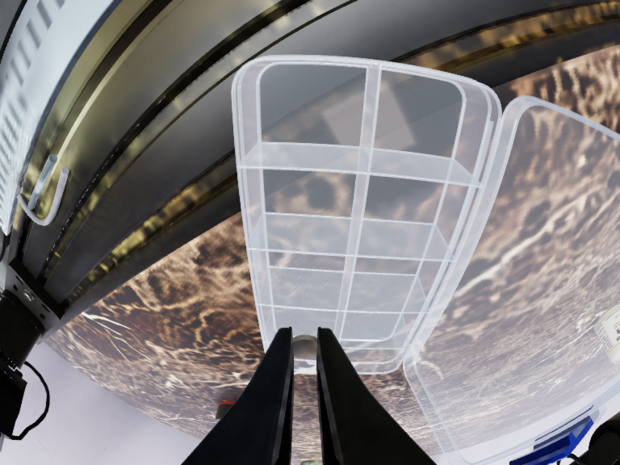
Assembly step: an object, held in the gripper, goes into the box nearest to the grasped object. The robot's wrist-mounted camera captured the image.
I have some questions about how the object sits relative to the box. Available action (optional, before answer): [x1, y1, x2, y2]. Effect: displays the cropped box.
[180, 220, 380, 420]
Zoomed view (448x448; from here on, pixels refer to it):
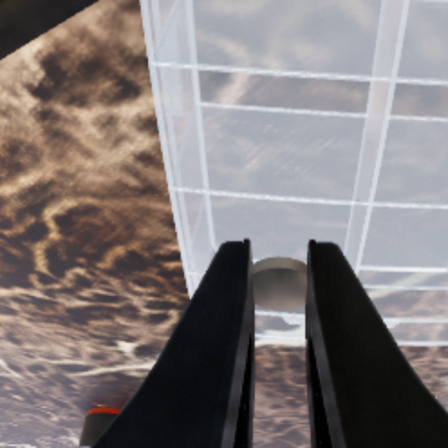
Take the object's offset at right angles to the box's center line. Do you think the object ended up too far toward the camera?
No
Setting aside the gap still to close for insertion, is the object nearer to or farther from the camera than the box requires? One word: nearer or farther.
farther
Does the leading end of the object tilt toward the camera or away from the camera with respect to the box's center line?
away
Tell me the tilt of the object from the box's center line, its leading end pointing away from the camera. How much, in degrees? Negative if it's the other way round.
7.9
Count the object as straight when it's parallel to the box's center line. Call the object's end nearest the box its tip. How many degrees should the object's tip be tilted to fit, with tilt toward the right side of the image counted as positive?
3.2°
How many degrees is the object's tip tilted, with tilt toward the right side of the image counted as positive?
-3.2°
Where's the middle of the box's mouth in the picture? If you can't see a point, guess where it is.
[270, 141]
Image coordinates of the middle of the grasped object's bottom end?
[280, 273]
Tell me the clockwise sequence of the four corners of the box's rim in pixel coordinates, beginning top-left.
[154, 65], [390, 81], [368, 202], [173, 187]
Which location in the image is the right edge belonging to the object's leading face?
[314, 275]
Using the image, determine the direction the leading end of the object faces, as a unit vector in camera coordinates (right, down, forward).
[0.00, -0.46, 0.89]
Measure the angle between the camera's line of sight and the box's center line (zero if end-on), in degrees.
46.0
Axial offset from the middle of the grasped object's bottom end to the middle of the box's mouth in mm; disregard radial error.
2.1 mm
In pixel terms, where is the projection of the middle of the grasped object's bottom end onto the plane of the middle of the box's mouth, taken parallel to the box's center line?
[281, 263]
